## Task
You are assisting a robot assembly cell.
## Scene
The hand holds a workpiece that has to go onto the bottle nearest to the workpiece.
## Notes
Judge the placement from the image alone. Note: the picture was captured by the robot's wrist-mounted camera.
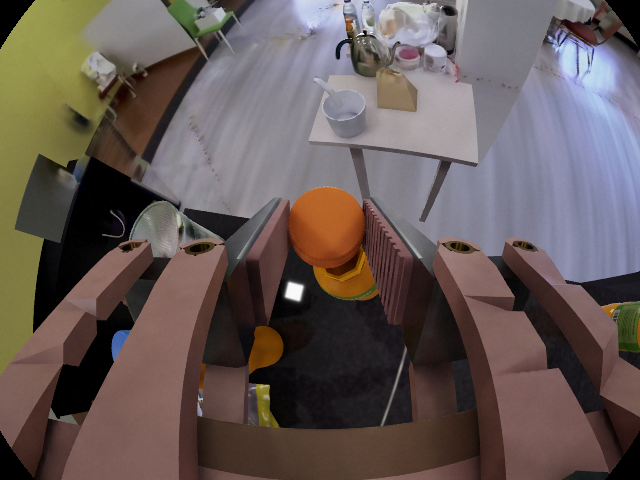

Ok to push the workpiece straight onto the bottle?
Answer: No. Swing the workpiece's upper end 13° left, pivoting on its lower end. Move the workpiece 2 mm right and 6 mm toward the bottom of the picture. Then slide it straight on.
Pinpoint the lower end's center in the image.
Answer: (326, 232)
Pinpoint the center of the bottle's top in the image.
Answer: (337, 252)
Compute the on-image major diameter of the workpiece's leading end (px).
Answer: 72 px
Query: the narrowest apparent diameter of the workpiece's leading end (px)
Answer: 69 px
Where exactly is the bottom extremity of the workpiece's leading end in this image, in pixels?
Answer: (326, 268)
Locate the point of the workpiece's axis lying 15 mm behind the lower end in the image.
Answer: (326, 222)
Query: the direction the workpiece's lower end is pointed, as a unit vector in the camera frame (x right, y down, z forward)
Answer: [0.02, 0.22, 0.98]
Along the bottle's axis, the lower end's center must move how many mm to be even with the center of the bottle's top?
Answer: Hard to tell from nearly end-on: probably 7 to 21 mm. A side view would settle it.
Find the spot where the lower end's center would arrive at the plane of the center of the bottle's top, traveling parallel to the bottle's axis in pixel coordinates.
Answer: (333, 241)
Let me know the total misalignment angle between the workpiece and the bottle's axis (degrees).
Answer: 13°
